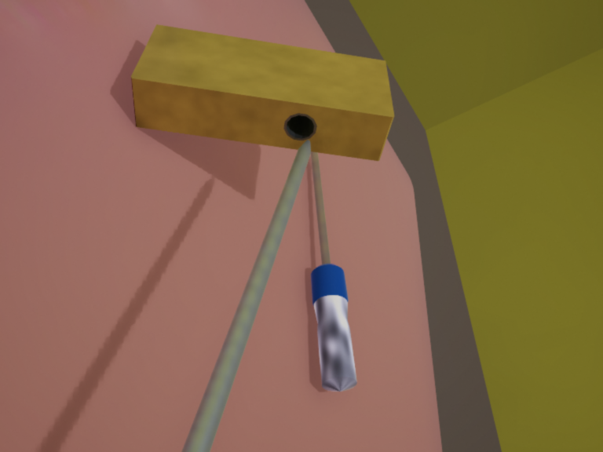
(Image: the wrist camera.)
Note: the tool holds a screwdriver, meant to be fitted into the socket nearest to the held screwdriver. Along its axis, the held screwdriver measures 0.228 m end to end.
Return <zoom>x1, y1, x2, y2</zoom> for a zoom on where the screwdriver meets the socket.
<zoom>240, 110, 360, 230</zoom>
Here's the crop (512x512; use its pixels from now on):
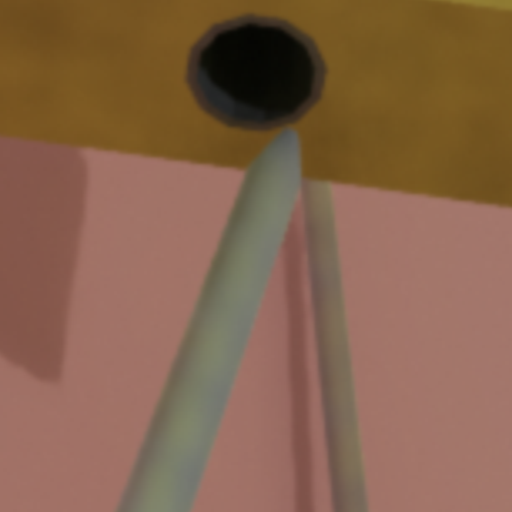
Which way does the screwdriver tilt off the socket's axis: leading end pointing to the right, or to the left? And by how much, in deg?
right, 8 degrees
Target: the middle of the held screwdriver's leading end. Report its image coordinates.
[288, 137]
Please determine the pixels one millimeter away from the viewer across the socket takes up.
10.8
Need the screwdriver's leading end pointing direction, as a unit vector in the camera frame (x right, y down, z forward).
[0.17, -0.57, 0.81]
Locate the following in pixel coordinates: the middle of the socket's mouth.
[255, 74]
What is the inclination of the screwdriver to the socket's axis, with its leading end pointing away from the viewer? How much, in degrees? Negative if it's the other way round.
11
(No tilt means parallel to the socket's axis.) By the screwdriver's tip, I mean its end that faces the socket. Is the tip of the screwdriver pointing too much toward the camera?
No
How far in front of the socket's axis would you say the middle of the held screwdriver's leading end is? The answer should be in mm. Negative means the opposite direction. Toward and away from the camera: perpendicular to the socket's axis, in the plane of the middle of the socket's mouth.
-2.9
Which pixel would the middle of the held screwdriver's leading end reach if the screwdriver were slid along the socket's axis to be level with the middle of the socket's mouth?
[289, 106]
